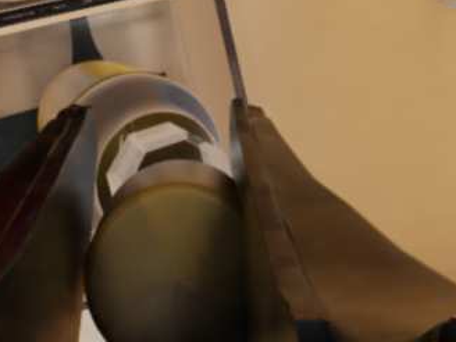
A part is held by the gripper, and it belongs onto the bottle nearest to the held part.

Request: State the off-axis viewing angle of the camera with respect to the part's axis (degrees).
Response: 16 deg
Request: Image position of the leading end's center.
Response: (180, 241)
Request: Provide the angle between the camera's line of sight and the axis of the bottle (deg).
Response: 16 deg
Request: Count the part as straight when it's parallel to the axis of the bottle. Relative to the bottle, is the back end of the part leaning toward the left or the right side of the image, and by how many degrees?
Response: Toward the left side, 13 degrees
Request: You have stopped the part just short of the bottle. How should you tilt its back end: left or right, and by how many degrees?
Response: Right, 13°
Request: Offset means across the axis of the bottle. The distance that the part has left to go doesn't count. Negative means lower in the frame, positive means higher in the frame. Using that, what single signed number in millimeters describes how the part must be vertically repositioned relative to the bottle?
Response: +7 mm
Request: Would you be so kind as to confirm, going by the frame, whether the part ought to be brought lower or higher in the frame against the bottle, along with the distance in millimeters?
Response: Higher, 7 mm
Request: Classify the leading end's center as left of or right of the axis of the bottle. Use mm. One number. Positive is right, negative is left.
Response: -1
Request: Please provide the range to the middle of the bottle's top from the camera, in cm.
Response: 14.7 cm
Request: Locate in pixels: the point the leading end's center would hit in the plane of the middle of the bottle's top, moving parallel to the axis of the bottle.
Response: (175, 236)
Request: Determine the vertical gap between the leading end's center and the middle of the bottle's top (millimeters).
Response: 4 mm
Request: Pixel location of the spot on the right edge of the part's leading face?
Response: (261, 241)
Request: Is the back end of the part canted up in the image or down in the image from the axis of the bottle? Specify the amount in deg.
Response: Down, 2 deg
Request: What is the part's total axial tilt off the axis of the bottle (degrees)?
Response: 13 deg
